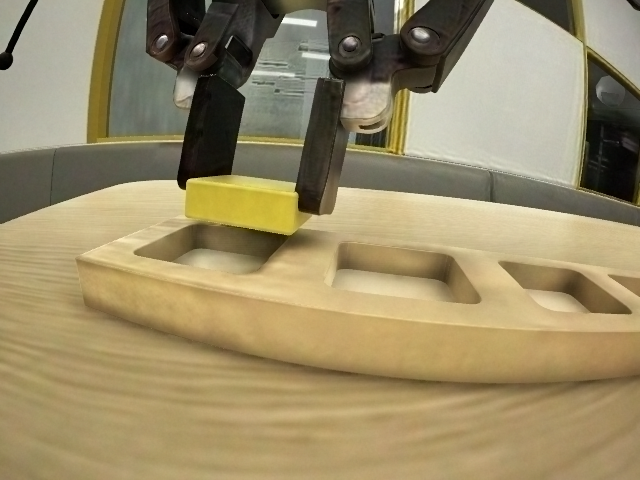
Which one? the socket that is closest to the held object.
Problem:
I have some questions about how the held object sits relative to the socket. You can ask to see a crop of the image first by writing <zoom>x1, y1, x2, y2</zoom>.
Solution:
<zoom>90, 80, 400, 390</zoom>
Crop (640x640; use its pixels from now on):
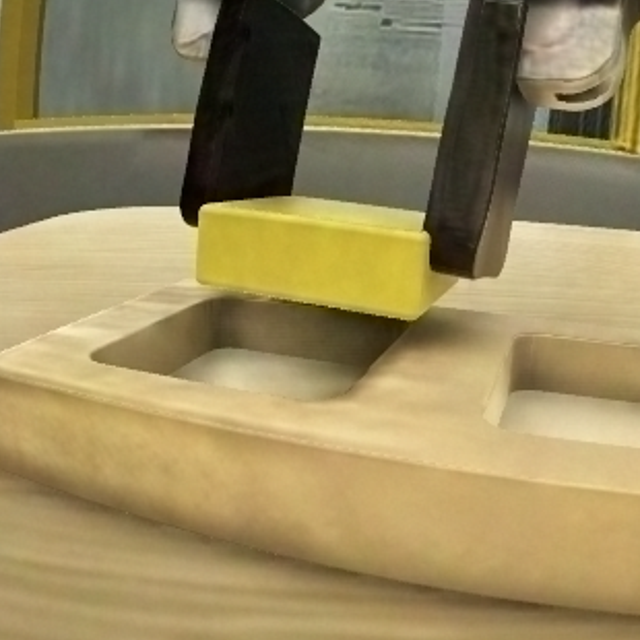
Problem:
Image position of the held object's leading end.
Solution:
(337, 284)
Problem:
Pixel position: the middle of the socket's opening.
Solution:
(260, 336)
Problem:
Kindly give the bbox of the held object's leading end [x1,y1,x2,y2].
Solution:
[191, 257, 459, 324]
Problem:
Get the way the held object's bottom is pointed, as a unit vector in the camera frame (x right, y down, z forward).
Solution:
[-0.14, 0.96, 0.25]
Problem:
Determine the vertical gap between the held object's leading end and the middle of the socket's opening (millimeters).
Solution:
5.5 mm
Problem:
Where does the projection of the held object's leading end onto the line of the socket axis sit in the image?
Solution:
(259, 297)
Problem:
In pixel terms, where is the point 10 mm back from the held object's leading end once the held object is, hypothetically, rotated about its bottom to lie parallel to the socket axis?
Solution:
(339, 216)
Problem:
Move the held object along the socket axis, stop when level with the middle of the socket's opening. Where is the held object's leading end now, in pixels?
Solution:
(336, 319)
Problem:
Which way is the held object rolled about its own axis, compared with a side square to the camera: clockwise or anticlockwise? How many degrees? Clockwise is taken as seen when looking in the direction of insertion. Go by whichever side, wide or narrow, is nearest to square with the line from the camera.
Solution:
Clockwise, 20°
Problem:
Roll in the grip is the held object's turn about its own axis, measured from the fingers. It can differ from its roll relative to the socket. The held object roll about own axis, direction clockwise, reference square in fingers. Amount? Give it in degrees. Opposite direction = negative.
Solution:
-6
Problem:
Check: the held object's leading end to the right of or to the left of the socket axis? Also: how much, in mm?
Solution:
Right, 10.9 mm
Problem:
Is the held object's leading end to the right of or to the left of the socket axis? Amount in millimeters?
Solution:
Right, 10.9 mm
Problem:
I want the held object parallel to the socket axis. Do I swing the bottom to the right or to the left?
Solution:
Right
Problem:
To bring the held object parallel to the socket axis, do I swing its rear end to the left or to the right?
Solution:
Left
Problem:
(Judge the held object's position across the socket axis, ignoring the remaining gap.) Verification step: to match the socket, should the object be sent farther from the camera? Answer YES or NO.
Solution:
NO
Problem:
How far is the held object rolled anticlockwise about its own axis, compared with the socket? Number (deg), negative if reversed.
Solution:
1
